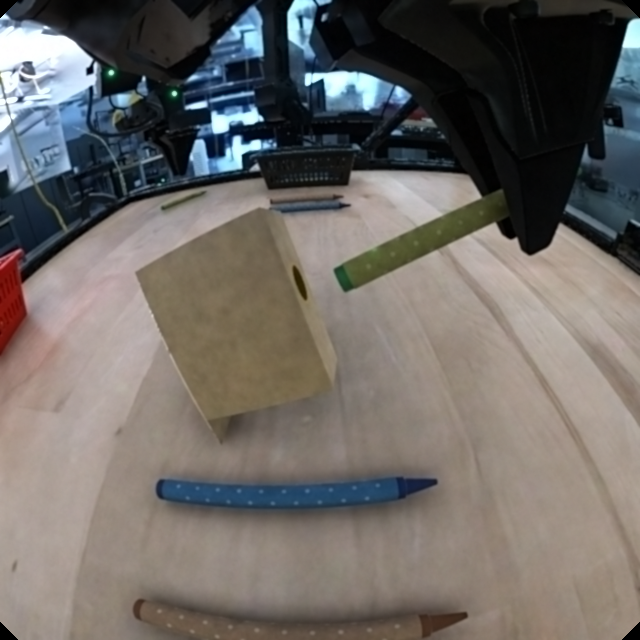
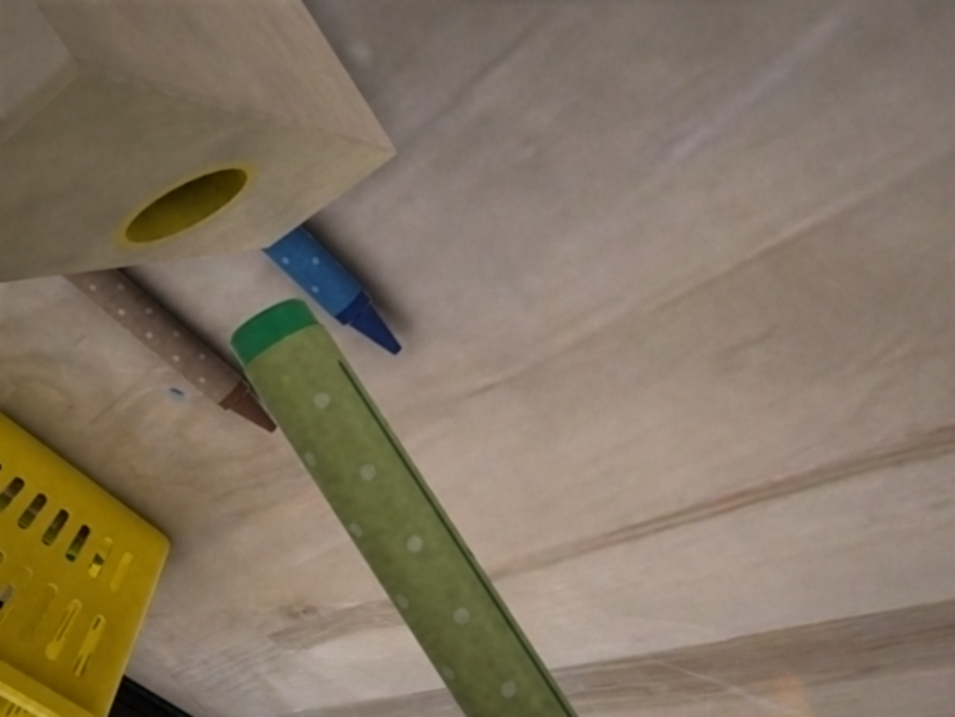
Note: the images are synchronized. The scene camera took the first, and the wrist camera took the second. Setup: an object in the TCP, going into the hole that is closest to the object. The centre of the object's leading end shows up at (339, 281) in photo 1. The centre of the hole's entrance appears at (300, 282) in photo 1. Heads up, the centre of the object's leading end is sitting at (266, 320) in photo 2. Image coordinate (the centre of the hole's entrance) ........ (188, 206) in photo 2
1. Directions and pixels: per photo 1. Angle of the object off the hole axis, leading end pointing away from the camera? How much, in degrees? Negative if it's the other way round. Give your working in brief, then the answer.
If it were straight, the object would be seen about 84° from end-on
It's seen about 86° from end-on
Its back end leans 86 - 84 = 2° away from the camera, so its leading end points toward the camera
Answer: -2
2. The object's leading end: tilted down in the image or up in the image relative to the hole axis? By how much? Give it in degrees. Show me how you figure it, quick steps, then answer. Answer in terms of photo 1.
Leading end at (339, 281)
50 mm back along its center line: (492, 208)
If it were straight, that would be at (502, 228)
The difference has a component of 22.2 px up in the image
At about 3.49 px/mm, that's 22.2 / 3.49 = 6.4 mm
Its back end leans asin(6.4 / 50) = 7° that way, so its leading end points down in the image
Answer: Down, 7 degrees
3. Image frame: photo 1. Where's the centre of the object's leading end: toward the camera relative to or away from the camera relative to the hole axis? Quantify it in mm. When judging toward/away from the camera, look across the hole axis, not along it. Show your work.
Photo 1: leading end at (339, 281), hole at (300, 282)
Photo 2: leading end at (266, 320), hole at (188, 206)
Let g be the gap along the axis, d the offset away from photo 1's camera, and s the offset downward in photo 1
s ≈ 3.2 mm
In photo 1 it looks 10.2 mm out along the axis: 0.98 g + 0.22 d = 10.2
In photo 2 it looks 0.0 mm across the axis (right is positive): 0.94 d + 0.34 s = 0.0
Solving: g = 10.7 mm, d = -1.2 mm
Answer: Toward, 1.2 mm
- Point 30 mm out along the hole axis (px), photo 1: (401, 248)
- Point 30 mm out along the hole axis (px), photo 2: (391, 505)
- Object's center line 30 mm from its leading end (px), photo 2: (452, 607)
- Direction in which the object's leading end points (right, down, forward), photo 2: [-0.55, -0.84, 0.02]
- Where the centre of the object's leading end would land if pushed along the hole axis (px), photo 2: (195, 216)
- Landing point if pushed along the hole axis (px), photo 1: (303, 293)
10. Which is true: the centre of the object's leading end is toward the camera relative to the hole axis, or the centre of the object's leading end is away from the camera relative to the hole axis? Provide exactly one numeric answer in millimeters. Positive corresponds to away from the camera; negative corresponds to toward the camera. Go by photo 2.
3.4
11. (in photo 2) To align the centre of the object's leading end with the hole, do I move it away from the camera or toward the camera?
Toward
